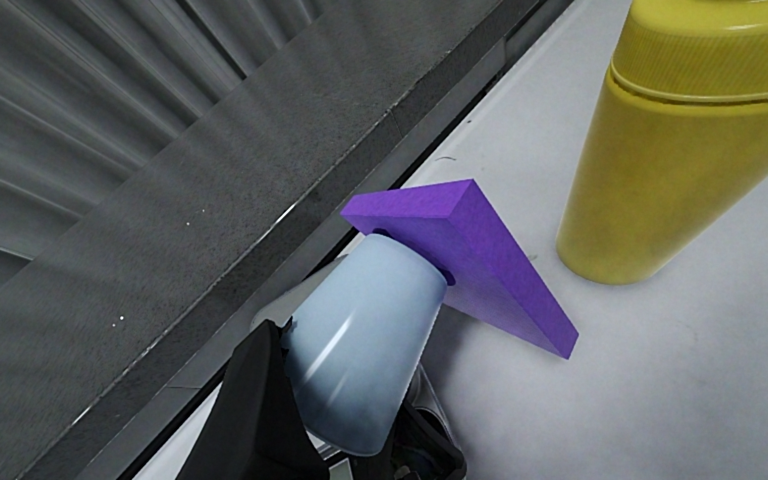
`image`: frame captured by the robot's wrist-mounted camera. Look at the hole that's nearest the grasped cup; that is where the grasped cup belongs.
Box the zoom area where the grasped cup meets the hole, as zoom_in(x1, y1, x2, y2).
zoom_in(290, 200, 540, 450)
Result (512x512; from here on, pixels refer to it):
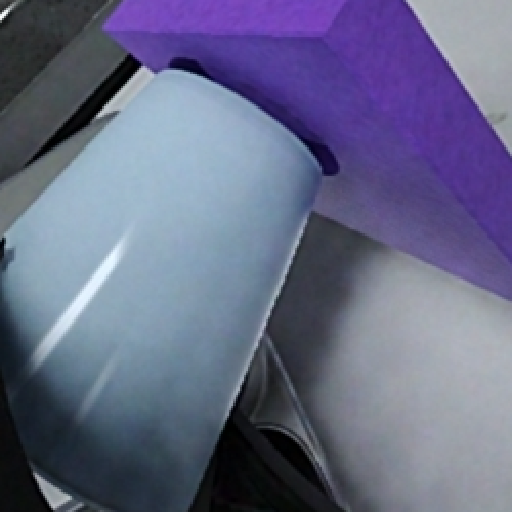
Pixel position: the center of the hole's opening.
x=249, y=119
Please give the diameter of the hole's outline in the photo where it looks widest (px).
202 px
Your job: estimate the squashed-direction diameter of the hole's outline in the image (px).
48 px
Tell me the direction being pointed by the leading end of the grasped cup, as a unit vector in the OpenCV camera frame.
[0.56, -0.79, 0.25]
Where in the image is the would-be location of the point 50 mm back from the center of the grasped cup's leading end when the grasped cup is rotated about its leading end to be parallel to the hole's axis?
x=136, y=277
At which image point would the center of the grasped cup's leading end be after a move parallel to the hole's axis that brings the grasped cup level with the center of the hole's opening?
x=247, y=111
